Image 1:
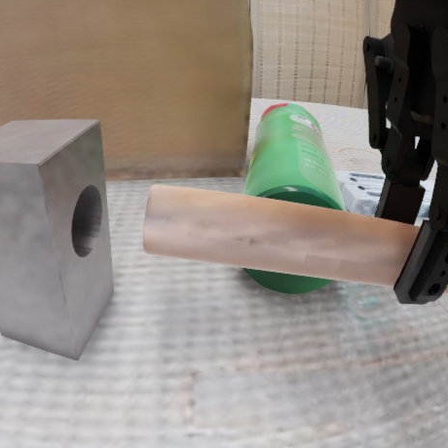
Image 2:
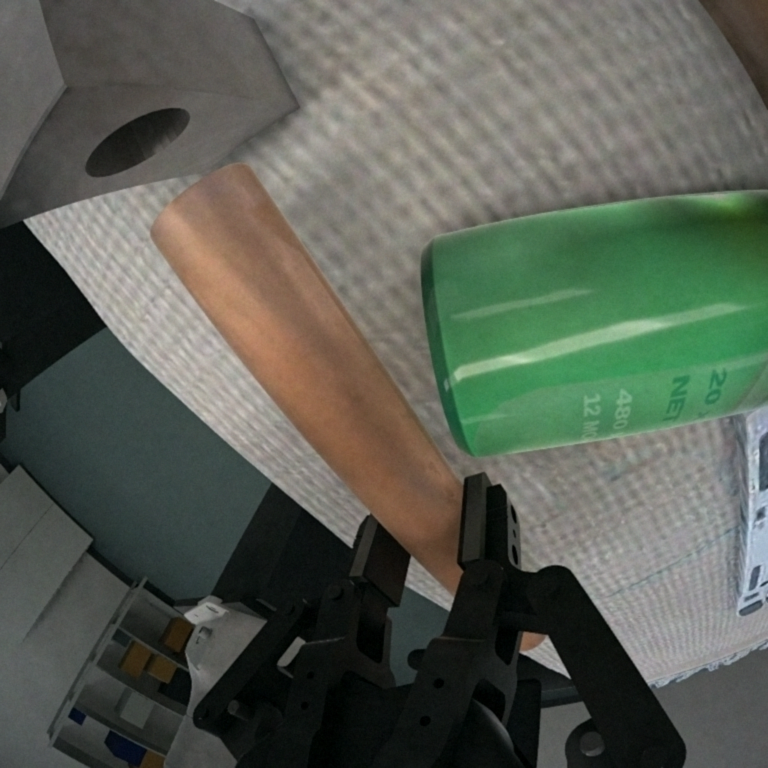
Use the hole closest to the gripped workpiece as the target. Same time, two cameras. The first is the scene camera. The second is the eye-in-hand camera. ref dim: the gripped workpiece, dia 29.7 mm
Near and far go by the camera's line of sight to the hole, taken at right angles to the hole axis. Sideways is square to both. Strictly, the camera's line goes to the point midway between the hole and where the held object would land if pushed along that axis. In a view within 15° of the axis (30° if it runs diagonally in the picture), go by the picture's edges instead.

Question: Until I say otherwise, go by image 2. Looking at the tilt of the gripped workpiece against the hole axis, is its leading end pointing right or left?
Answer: left
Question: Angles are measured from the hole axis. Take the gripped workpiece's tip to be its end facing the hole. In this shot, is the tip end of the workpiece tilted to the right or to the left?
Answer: It's tilted to the left.
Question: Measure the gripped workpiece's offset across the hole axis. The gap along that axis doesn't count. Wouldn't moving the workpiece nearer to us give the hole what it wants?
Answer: No
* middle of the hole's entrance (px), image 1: (88, 221)
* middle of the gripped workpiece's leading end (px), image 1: (147, 218)
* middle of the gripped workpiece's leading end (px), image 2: (196, 197)
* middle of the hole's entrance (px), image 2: (137, 143)
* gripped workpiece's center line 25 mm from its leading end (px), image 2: (252, 277)
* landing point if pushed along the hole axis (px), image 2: (160, 122)
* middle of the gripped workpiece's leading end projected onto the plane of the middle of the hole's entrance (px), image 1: (96, 211)
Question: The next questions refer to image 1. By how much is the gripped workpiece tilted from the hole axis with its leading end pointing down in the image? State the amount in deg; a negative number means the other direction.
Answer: +1
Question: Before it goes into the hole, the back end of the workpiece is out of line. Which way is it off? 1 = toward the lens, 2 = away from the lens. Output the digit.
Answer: 2
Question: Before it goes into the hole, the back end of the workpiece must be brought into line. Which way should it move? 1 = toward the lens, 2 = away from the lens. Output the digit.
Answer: 1
